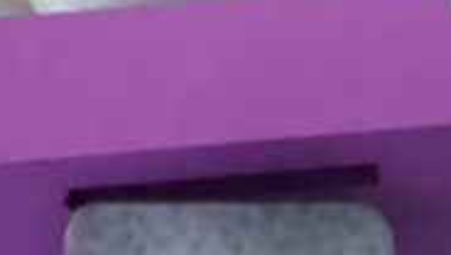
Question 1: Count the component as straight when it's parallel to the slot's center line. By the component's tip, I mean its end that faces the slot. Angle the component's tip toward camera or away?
away

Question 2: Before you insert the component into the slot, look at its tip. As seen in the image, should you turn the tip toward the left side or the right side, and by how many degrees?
The left side, 5 degrees

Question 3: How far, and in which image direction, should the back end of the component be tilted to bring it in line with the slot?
5° to the right

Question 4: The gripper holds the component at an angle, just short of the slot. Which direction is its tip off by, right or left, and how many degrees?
Right, 5 degrees
